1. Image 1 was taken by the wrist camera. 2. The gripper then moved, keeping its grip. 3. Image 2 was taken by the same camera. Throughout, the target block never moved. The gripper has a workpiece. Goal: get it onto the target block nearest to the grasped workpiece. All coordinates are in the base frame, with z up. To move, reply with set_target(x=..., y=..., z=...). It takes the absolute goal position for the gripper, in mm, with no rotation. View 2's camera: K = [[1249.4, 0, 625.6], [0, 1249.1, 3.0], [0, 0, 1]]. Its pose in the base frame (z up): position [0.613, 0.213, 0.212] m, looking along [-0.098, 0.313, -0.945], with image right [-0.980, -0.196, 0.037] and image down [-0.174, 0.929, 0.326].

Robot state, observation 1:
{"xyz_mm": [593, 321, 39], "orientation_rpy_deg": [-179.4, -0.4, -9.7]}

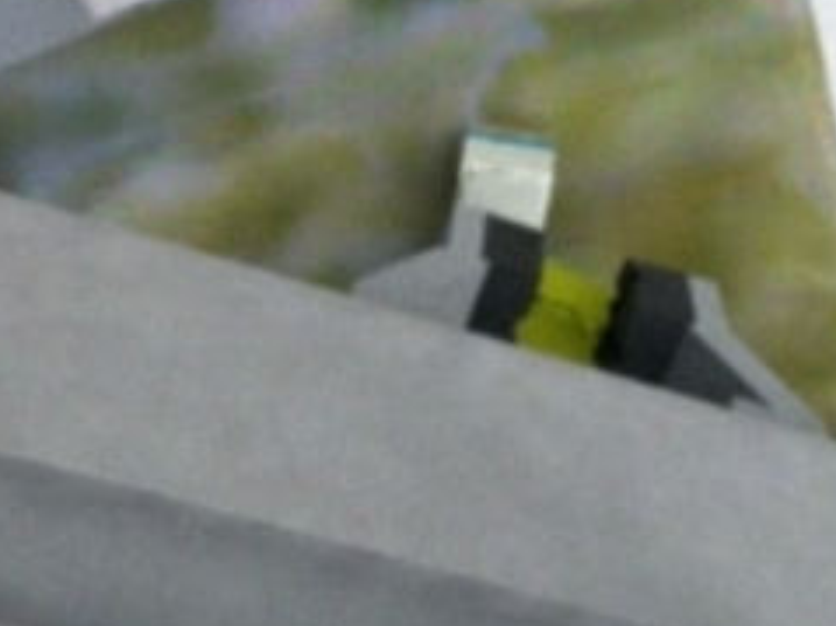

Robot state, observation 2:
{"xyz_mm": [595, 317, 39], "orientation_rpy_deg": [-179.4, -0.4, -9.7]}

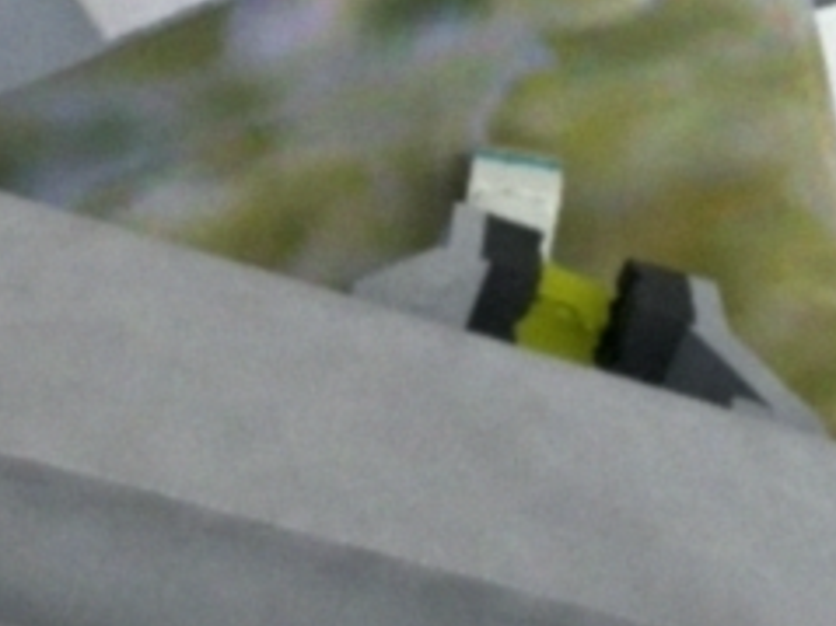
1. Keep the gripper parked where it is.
set_target(x=595, y=317, z=39)

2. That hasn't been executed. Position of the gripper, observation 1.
[593, 321, 39]

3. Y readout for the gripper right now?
317

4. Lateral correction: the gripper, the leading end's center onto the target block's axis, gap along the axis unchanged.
set_target(x=603, y=318, z=39)
